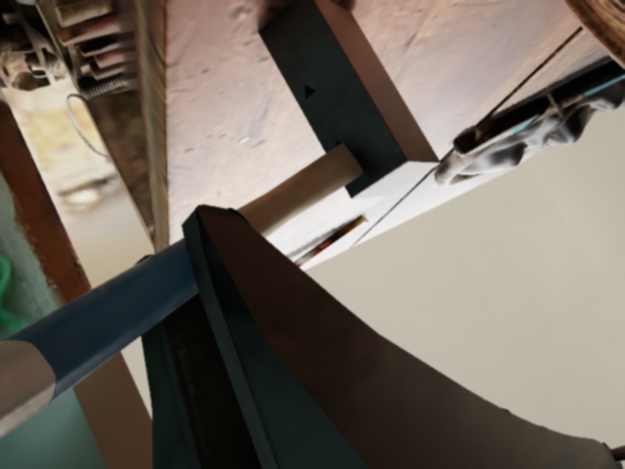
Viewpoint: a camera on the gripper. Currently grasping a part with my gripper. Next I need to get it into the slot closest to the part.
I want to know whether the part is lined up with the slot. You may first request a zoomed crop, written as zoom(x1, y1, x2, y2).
zoom(280, 100, 390, 210)
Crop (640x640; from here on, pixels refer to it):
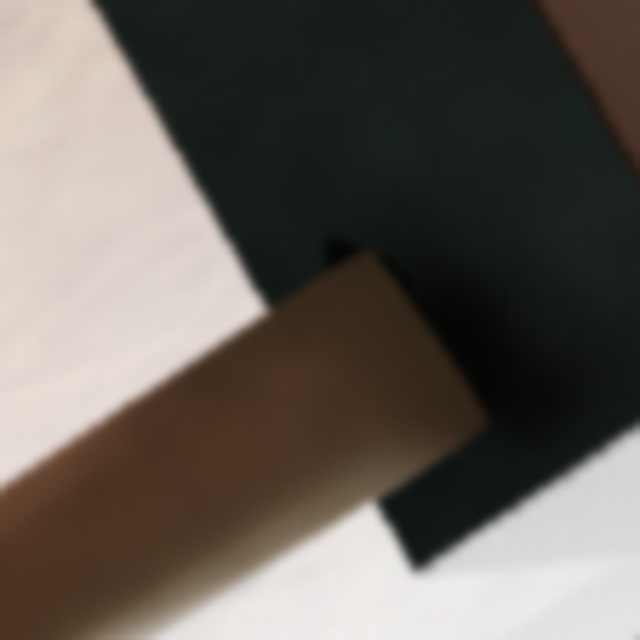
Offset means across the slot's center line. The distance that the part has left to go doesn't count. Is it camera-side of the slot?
Yes.
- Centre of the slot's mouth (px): [379, 328]
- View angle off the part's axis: 19°
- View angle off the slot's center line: 25°
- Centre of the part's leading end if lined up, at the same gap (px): [367, 327]
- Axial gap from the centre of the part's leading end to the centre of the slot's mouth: 0.0018 m
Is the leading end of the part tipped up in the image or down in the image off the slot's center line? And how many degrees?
Up, 11°
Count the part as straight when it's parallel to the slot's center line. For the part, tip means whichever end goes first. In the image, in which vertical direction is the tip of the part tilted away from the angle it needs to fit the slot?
Up
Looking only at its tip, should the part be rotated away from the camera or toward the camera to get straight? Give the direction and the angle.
Toward the camera, 9°
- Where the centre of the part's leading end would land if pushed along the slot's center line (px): [441, 336]
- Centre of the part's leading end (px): [429, 335]
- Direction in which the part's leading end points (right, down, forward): [0.34, -0.30, 0.89]
